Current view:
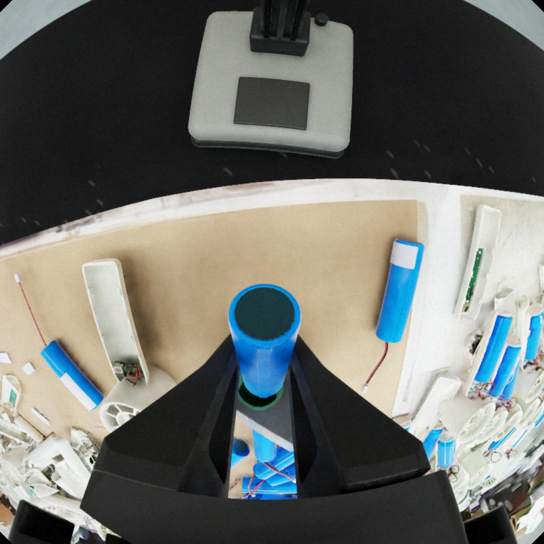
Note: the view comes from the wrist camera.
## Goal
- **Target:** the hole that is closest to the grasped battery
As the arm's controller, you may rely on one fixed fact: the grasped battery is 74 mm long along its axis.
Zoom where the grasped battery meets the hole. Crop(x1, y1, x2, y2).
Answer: crop(160, 280, 300, 420)
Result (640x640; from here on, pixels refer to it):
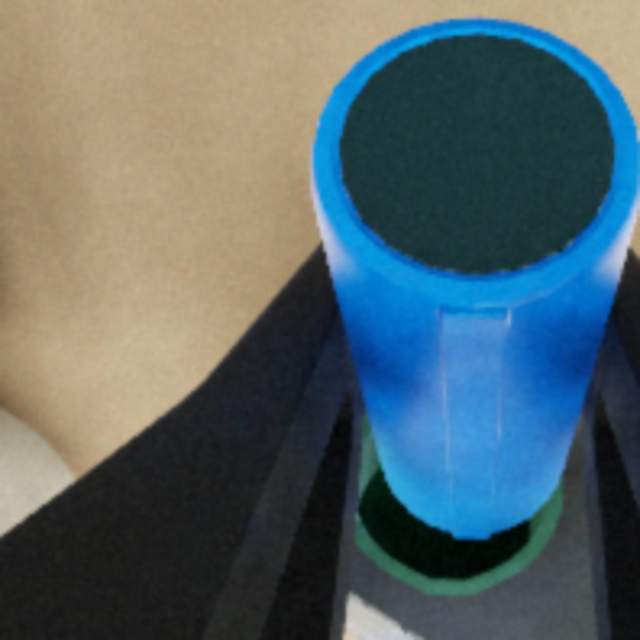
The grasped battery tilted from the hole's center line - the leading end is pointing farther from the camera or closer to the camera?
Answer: farther
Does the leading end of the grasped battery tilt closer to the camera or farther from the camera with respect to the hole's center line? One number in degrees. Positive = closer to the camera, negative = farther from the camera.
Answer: -2
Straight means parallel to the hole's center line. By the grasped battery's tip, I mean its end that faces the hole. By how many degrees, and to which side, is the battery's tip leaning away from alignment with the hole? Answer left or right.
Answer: 3 degrees, right
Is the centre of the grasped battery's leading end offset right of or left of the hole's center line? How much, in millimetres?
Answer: 2 mm right
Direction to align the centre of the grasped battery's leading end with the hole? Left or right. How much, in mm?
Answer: 2 mm left
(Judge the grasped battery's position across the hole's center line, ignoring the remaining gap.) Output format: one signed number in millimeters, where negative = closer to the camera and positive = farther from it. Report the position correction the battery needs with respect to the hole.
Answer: -4
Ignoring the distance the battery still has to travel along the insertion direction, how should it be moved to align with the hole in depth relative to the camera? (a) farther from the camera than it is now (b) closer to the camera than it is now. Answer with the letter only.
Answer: b
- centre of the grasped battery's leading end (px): [472, 451]
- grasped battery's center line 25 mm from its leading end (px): [473, 388]
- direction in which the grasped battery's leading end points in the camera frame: [-0.03, 0.62, 0.78]
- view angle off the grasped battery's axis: 15°
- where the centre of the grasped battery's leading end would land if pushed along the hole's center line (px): [472, 455]
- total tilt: 4°
